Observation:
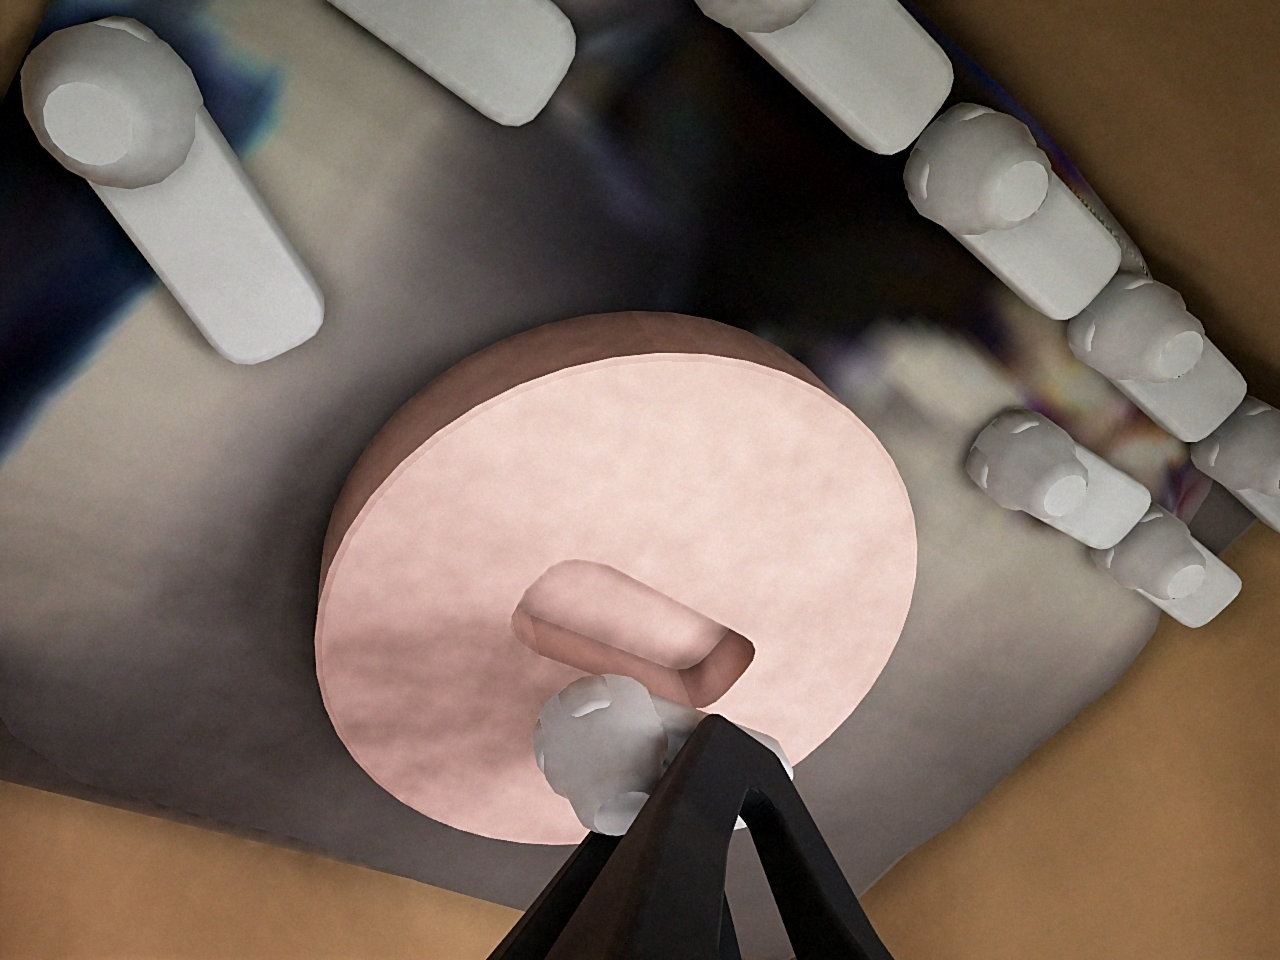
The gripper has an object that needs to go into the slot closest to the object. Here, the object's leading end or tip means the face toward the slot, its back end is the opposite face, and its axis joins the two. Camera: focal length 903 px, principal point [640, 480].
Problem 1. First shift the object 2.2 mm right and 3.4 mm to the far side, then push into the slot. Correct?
No. That move goes the wrong way. Move the object 2.2 mm right and 3.4 mm to the near side. Then slide it straight in.
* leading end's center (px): [660, 737]
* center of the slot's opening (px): [638, 639]
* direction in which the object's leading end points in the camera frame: [-0.27, -0.51, 0.81]
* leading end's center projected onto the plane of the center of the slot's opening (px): [631, 656]
